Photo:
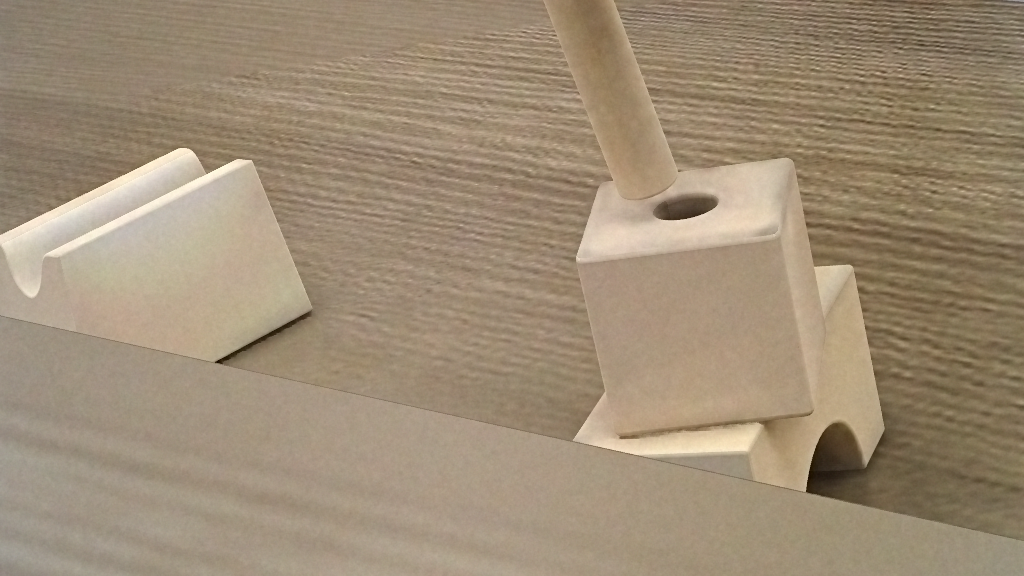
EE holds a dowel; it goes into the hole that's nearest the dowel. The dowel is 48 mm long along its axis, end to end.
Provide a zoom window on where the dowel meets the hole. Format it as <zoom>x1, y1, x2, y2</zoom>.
<zoom>490, 0, 810, 320</zoom>
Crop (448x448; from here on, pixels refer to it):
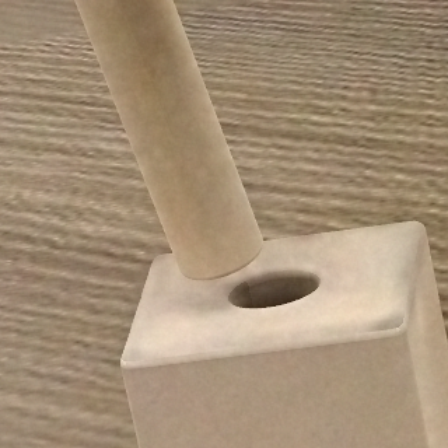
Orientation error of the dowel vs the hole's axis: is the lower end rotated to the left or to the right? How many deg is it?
right, 8°
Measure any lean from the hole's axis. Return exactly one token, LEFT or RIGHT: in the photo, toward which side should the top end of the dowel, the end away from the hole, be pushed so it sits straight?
RIGHT
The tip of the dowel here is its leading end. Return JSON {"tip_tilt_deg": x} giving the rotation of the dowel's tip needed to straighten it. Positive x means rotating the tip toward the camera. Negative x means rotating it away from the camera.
{"tip_tilt_deg": 6}
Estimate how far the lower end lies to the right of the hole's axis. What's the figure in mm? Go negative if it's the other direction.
-5
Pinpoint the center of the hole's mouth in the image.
[273, 287]
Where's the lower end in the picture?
[222, 258]
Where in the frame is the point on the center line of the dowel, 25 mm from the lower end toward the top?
[144, 53]
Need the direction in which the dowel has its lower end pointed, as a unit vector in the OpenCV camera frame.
[0.34, 0.82, 0.47]
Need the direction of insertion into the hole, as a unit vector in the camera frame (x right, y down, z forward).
[0.22, 0.90, 0.38]
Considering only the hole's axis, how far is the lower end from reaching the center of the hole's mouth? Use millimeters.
5 mm
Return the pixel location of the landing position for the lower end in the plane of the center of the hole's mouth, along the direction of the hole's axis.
[231, 297]
